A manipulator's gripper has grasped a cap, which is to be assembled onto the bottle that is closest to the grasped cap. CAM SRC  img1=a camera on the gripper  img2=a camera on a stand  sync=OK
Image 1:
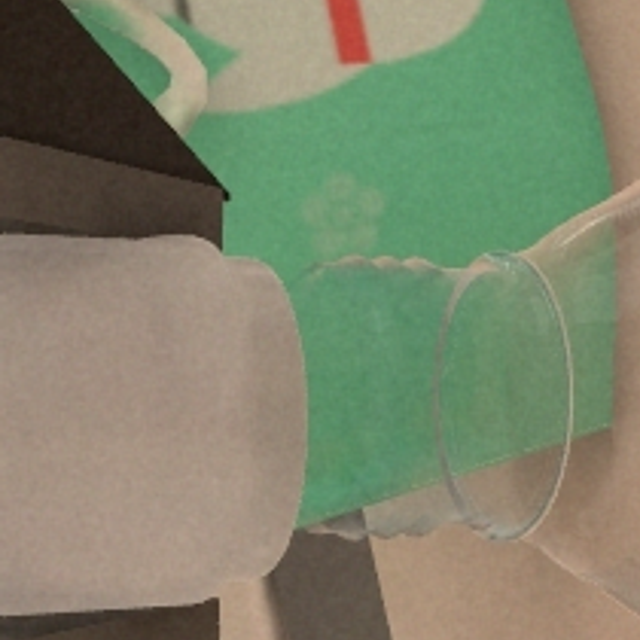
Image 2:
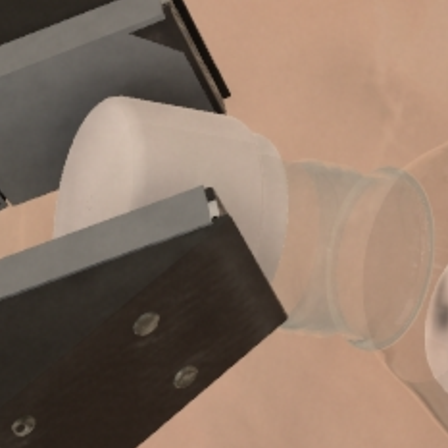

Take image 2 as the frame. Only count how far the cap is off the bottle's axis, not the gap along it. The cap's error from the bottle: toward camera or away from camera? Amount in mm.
Away from camera, 1.5 mm.

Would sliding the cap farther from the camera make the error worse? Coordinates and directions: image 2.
Yes

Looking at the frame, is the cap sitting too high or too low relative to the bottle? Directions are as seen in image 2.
Too high

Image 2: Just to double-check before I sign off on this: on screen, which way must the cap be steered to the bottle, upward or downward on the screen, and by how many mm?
Downward, 1.1 mm

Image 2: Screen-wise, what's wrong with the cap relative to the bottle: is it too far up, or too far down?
It's too far up on the screen.
